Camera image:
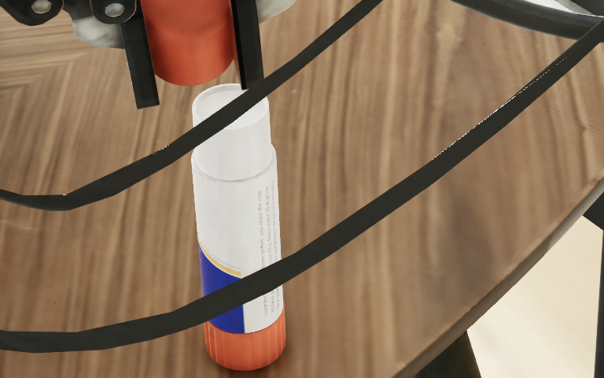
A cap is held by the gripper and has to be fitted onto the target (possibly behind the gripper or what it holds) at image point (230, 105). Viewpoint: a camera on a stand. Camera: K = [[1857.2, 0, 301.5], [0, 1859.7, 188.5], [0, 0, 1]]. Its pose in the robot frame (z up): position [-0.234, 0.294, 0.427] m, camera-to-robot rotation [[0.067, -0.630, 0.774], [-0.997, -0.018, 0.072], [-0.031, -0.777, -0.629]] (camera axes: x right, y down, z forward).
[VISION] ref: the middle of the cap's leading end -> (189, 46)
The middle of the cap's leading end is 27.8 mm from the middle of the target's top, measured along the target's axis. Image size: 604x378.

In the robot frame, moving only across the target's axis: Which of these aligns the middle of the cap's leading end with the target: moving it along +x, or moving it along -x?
+x
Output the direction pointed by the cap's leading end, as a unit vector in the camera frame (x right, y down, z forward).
[0.00, 0.45, 0.89]
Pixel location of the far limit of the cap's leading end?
(186, 6)
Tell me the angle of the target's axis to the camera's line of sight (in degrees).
54°
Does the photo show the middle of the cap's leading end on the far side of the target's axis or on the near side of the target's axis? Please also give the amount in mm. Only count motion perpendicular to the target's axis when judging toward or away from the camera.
Near side, 7.6 mm
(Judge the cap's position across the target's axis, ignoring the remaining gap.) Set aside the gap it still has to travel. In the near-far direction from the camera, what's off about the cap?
It's too near the camera.
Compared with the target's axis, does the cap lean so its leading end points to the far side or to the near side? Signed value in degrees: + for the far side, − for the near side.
24
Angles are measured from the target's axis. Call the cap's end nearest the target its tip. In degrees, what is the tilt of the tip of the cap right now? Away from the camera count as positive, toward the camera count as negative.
+24°
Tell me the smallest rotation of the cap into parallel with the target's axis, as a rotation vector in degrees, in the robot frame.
[-3, 24, 0]
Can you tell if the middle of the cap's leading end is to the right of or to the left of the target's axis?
Left
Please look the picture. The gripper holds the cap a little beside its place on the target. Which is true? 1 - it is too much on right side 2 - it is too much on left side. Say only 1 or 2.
2
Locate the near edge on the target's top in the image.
(232, 129)
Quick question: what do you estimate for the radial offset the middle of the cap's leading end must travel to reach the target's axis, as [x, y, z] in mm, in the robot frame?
[9.1, -9.4, 0.0]
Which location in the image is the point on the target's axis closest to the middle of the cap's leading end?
(225, 28)
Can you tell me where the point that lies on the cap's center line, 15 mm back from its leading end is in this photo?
(186, 18)
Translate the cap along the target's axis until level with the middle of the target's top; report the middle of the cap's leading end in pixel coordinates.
(195, 123)
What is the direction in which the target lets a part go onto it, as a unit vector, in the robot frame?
[0.00, 0.00, -1.00]
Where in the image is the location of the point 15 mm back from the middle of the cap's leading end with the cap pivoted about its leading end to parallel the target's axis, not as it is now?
(185, 2)
